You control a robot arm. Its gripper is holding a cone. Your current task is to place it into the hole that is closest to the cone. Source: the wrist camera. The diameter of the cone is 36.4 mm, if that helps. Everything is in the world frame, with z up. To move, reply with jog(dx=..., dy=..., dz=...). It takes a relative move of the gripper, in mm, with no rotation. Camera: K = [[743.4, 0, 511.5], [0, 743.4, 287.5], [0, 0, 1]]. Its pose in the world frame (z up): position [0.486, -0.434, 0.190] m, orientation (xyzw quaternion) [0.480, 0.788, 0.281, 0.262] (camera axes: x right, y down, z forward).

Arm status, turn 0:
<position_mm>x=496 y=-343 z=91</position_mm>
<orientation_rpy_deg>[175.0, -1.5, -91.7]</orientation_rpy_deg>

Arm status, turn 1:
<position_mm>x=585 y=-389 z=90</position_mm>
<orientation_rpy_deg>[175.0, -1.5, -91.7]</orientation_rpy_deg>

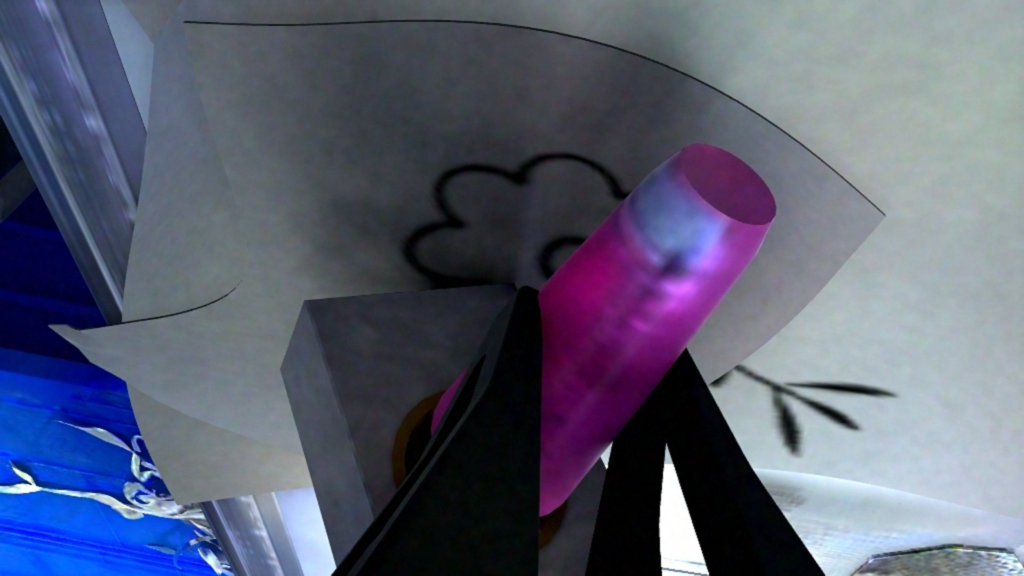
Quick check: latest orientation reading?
[175.0, -1.5, -91.7]
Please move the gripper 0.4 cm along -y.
jog(dx=0, dy=-4, dz=0)
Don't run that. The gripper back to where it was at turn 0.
jog(dx=-89, dy=46, dz=1)
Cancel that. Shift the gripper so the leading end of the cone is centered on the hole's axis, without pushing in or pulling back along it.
jog(dx=0, dy=-1, dz=3)
